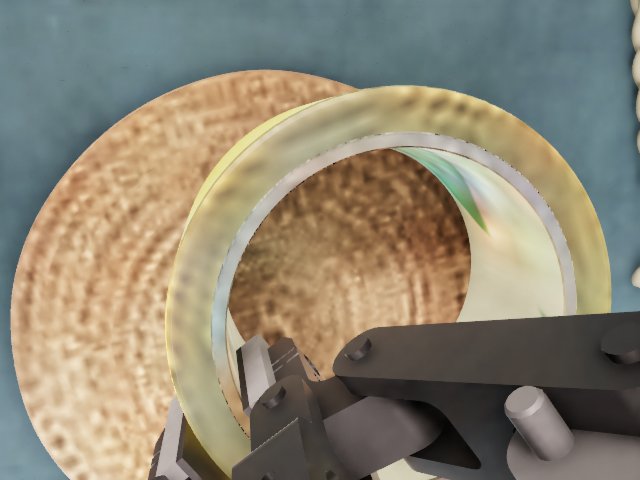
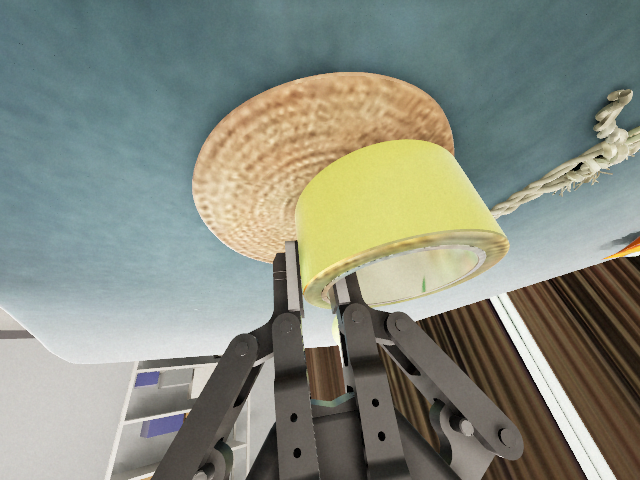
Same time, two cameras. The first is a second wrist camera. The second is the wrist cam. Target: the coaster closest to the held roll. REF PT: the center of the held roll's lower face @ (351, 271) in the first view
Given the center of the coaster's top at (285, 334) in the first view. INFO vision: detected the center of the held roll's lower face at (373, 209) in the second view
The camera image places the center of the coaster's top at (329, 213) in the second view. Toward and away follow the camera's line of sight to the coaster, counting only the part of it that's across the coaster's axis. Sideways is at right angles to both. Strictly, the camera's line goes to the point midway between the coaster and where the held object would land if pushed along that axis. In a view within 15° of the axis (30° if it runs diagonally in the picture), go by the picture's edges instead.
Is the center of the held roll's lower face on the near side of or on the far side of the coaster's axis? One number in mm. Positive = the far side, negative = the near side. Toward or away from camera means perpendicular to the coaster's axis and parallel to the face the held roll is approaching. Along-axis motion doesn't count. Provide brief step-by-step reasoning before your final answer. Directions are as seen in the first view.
The first view: leading end at (351, 271), coaster at (285, 334)
The second view: leading end at (373, 209), coaster at (329, 213)
Let g be the gap along the axis, d the offset away from the first view's camera, and s the offset to the right in the first view
s ≈ 26.6 mm
In the first view it looks -11.6 mm out along the axis: 0.33 g + 0.92 d - 0.21 s = -11.6
In the second view it looks 3.1 mm out along the axis: 0.79 g + 0.58 d + 0.19 s = 3.1
Solving: g = 3.2 mm, d = -7.7 mm
Answer: -7.7

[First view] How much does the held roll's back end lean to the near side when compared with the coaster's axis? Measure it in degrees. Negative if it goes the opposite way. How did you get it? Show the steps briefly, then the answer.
If it were straight, the held roll would be seen about 17° from end-on
It's seen about 19° from end-on
Its back end leans 19 - 17 = 2° to the far side, so its leading end points to the near side
Answer: -2
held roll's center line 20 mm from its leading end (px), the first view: (368, 289)
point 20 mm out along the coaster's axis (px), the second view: (335, 239)
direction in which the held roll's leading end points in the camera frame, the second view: [-0.14, -0.86, 0.50]
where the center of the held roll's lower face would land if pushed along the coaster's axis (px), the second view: (372, 206)
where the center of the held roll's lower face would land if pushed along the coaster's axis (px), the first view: (349, 269)

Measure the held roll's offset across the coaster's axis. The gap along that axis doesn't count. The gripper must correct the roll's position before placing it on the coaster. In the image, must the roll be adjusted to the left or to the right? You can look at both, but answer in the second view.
To the left

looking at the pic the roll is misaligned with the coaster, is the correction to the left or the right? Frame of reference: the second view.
to the left

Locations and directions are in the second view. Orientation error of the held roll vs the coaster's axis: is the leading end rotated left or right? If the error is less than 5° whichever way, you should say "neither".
neither
